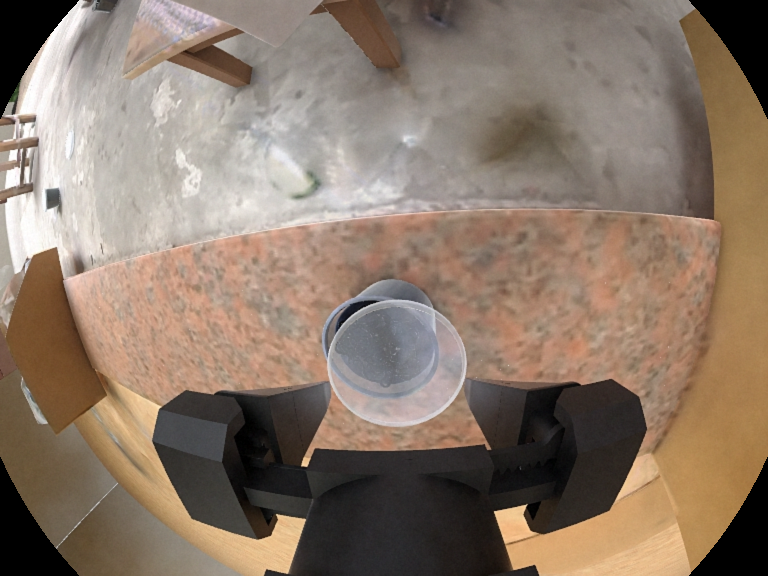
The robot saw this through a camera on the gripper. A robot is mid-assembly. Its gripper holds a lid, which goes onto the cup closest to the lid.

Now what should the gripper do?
Tilt the lid's back end 7 deg to the left and 13 deg further from the camera, pivoting on its leading end. Move the lid 14 mm to the left and 6 mm further from the camera. Then guide it straight on.
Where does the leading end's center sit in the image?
[397, 366]
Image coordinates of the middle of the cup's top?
[377, 353]
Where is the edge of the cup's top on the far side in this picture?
[361, 394]
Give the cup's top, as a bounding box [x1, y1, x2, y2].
[321, 296, 438, 399]
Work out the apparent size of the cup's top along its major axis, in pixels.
121 px
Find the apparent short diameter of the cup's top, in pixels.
99 px
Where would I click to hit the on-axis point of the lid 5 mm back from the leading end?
[397, 370]
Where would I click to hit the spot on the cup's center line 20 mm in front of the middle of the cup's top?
[369, 371]
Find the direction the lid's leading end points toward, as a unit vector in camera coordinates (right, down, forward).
[0.04, -0.16, 0.99]
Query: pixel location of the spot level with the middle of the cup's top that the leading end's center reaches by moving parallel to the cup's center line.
[400, 355]
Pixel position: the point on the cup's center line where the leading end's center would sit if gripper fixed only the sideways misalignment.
[372, 364]
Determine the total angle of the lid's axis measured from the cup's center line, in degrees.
15 deg
